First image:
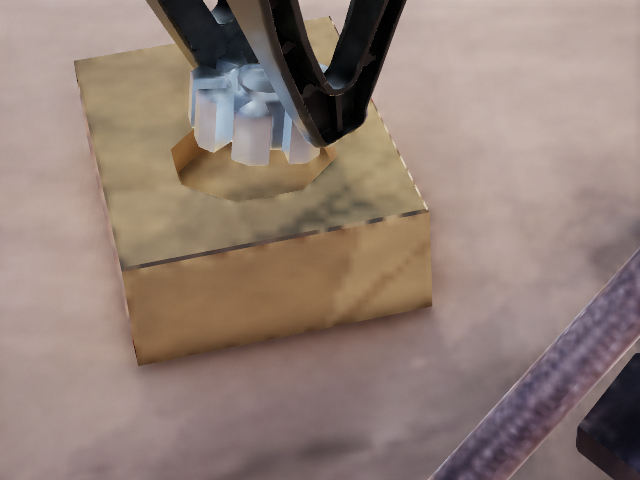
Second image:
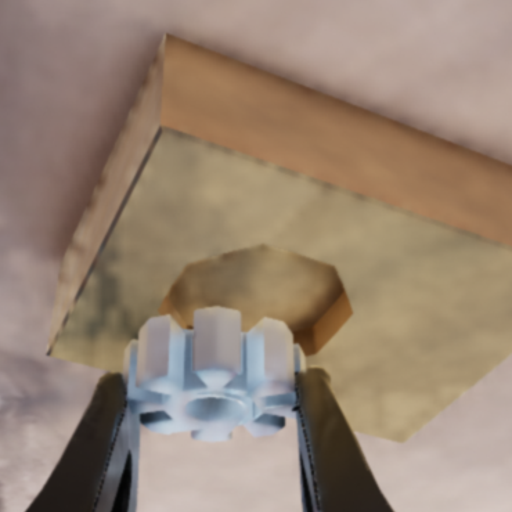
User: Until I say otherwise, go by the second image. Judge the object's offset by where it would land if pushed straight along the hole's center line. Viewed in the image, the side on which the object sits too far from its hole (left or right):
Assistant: Left

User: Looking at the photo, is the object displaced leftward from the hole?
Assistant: Yes

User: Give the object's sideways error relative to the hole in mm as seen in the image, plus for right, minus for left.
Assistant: -7.9 mm

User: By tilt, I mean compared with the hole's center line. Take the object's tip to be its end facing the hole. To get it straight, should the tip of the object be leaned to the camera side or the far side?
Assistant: Lean it 10° to the far side.

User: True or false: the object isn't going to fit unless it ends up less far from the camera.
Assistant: False

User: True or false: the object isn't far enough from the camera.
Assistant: True

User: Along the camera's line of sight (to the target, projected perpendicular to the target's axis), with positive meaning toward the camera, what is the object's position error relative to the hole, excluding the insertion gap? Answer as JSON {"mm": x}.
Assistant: {"mm": 2.3}

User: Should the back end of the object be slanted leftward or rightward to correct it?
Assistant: It should be slanted rightward.

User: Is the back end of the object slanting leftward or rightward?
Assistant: It slants leftward.

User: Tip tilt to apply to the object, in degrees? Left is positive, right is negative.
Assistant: +2°
